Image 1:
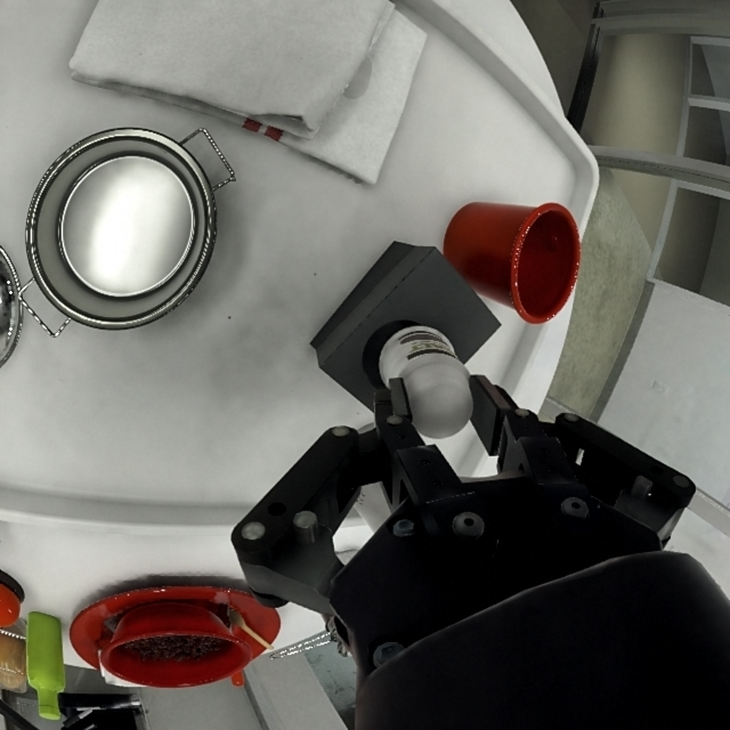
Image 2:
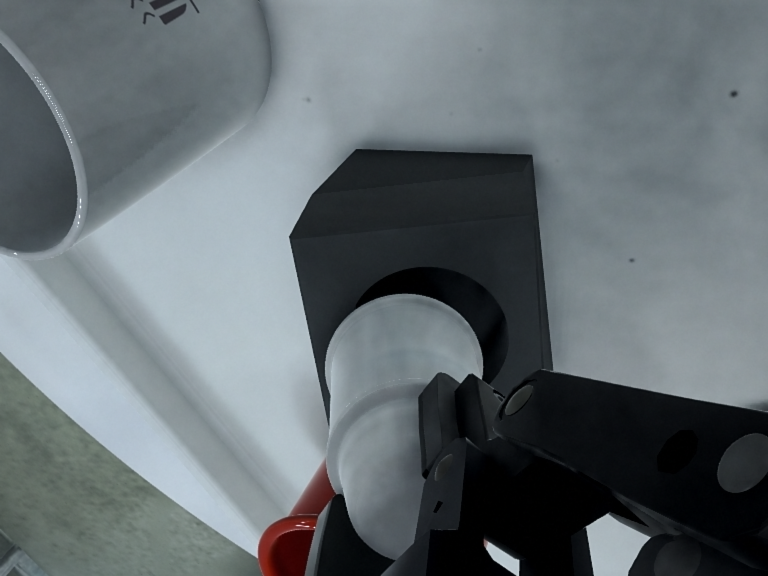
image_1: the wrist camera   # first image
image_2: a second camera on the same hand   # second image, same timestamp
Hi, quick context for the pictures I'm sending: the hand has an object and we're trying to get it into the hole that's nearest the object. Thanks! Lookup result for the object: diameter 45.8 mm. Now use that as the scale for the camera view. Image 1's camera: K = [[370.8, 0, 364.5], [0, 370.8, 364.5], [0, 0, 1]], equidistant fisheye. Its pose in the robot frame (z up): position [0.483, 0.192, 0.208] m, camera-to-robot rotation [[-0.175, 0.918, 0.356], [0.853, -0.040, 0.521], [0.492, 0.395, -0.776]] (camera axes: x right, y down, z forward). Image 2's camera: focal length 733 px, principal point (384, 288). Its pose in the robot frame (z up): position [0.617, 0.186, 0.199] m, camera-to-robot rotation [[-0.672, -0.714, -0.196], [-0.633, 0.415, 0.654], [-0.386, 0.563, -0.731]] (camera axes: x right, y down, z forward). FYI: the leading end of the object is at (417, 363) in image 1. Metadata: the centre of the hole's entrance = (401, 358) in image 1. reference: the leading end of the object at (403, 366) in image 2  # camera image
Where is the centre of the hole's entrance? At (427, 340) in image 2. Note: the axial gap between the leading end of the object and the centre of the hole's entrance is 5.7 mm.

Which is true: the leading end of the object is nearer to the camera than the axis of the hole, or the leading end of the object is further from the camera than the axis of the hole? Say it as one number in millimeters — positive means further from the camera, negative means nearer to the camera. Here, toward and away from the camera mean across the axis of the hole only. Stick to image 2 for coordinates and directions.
6.2
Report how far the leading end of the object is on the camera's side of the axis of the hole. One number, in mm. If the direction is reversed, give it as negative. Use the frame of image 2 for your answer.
-6.2
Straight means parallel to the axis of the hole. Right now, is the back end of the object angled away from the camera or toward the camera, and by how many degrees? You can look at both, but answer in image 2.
Toward the camera, 7 degrees
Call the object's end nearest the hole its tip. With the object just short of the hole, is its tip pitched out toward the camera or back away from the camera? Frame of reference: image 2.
Back away from the camera
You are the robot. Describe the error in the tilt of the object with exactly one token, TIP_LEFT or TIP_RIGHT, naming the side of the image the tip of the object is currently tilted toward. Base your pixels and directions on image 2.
TIP_LEFT
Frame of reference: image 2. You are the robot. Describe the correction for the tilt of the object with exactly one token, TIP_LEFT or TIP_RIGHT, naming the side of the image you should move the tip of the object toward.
TIP_RIGHT
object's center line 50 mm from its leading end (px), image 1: (434, 395)
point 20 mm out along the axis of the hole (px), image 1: (410, 369)
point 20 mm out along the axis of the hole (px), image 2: (425, 377)
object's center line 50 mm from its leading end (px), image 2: (412, 461)
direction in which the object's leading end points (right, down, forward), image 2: [-0.02, -0.33, 0.94]
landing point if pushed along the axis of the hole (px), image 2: (405, 356)
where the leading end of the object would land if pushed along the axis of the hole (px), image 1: (414, 360)
